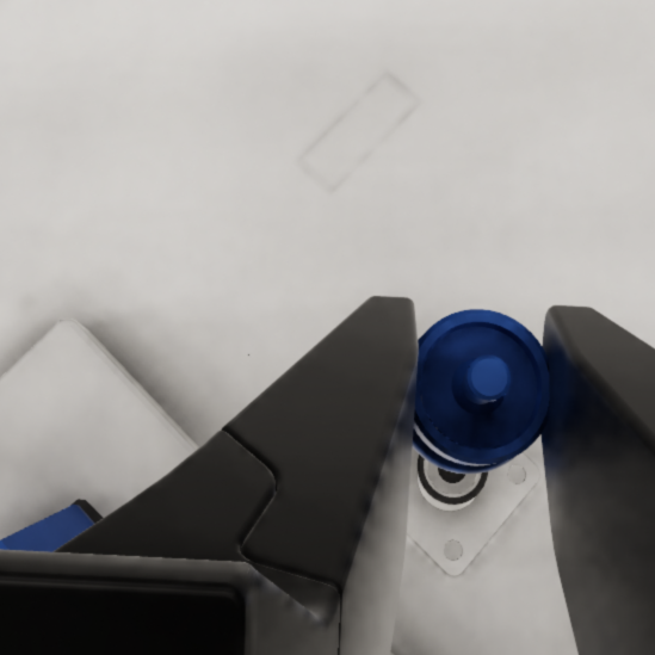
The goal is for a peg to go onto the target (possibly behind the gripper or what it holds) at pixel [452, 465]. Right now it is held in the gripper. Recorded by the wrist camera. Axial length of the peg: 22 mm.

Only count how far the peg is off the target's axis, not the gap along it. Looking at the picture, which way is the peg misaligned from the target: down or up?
Up

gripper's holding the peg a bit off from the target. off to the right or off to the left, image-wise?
to the right

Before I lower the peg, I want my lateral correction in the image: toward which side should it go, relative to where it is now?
The left.

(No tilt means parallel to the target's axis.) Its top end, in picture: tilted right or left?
right

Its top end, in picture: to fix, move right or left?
left

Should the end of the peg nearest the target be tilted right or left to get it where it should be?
right

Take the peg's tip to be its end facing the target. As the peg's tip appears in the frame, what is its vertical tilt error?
Tip tilted up

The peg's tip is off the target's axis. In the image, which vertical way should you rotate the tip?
Down
